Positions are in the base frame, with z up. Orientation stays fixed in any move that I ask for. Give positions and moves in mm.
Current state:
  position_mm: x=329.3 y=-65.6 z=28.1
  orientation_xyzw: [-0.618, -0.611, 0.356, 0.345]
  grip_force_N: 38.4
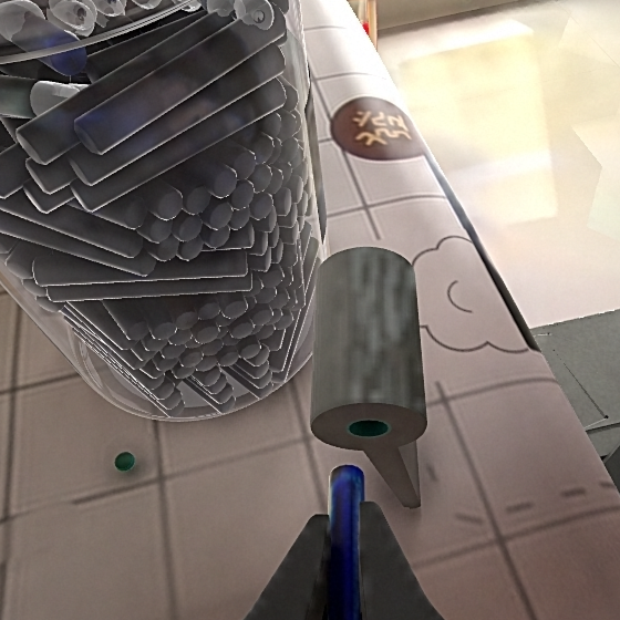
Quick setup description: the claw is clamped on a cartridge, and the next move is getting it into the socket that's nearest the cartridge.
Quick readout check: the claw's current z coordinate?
28.1 mm
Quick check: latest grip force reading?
38.4 N
